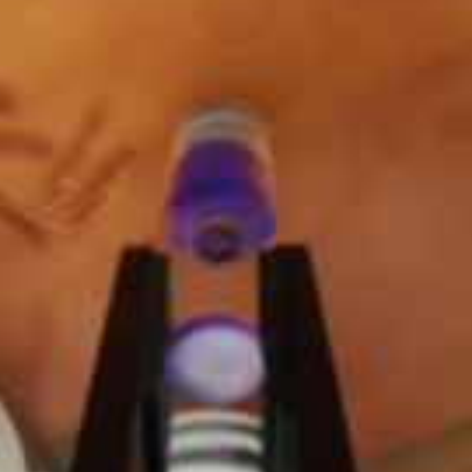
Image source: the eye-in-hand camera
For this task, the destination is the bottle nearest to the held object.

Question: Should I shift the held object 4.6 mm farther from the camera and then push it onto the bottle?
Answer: Not yet. Tilt the held object's tail end 6 deg farther from the camera, pivoting on its leading end. Then make that move, and guide it straight on.
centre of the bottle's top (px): [218, 243]
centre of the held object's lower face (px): [215, 349]
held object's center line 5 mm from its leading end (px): [215, 365]
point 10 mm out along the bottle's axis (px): [217, 270]
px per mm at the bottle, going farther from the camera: 3.8
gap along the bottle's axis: 41.2 mm
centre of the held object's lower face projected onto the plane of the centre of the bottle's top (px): [218, 225]
